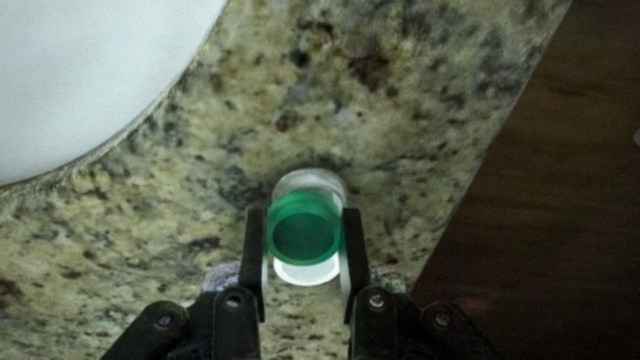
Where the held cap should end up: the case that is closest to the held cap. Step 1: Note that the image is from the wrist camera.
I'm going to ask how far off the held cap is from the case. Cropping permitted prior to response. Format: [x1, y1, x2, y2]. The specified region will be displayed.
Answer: [240, 170, 380, 310]
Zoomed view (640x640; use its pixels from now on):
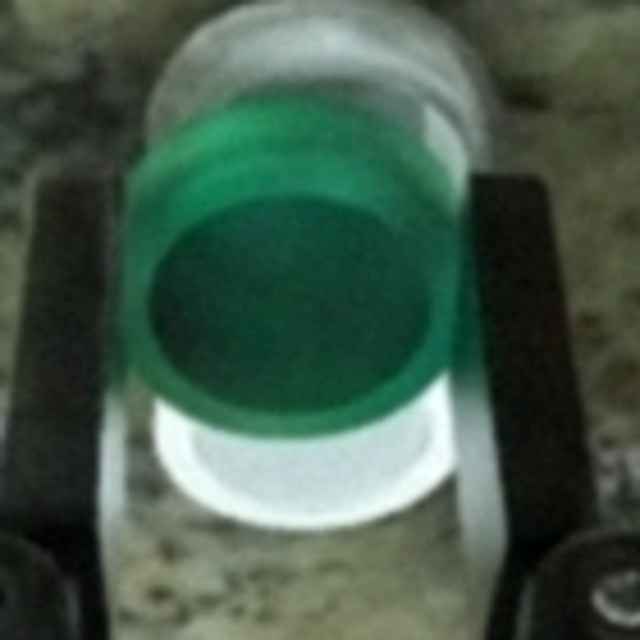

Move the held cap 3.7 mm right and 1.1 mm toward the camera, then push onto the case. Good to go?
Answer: Not yet. Tilt the held cap's tail end 9 deg away from the camera, pivoting on its leading end. Then make that move, and push it straight on.

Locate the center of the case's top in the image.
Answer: (328, 181)

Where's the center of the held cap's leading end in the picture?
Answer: (289, 240)

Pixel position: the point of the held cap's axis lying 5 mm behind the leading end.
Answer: (289, 277)

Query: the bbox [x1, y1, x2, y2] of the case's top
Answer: [174, 68, 478, 283]

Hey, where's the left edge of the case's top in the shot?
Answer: (175, 189)

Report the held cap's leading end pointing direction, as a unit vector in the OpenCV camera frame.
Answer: [-0.04, -0.54, 0.84]

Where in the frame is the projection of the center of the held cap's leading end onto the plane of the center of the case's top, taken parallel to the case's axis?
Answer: (287, 192)

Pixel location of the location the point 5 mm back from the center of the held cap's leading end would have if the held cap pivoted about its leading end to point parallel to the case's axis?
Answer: (290, 283)
